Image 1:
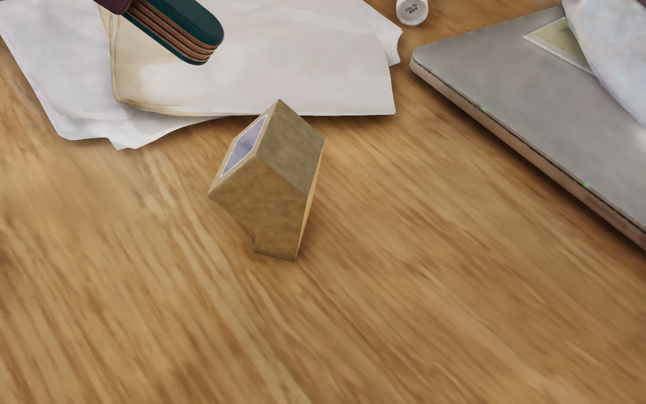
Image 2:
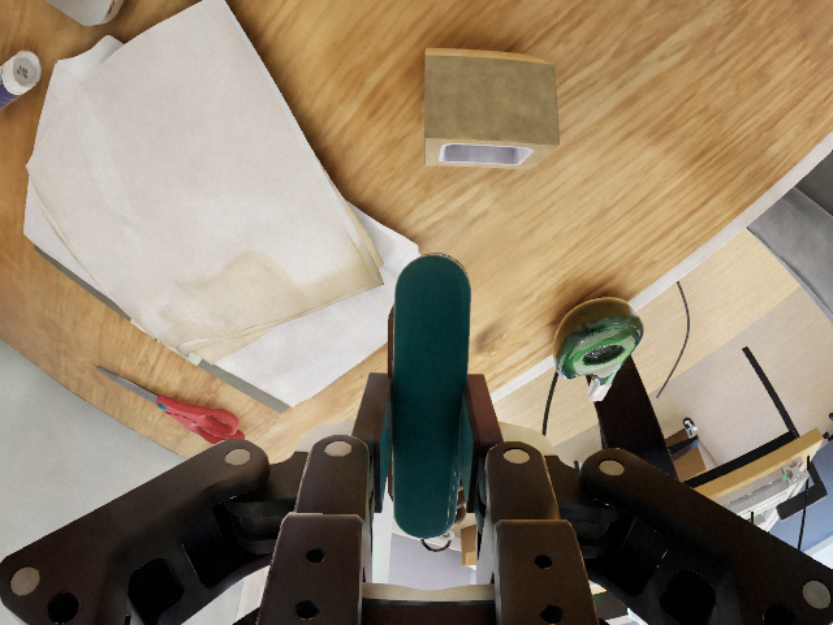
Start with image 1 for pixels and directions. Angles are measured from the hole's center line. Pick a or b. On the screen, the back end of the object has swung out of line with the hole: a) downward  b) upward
a

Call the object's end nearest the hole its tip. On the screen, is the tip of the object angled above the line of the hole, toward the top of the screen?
Yes

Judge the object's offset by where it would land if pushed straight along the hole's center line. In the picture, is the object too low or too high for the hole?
It's too high in the picture.

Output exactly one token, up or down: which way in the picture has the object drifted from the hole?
up

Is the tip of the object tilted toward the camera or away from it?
toward

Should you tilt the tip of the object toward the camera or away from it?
away

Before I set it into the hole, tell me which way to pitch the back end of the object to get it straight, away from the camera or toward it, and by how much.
Toward the camera by 3°
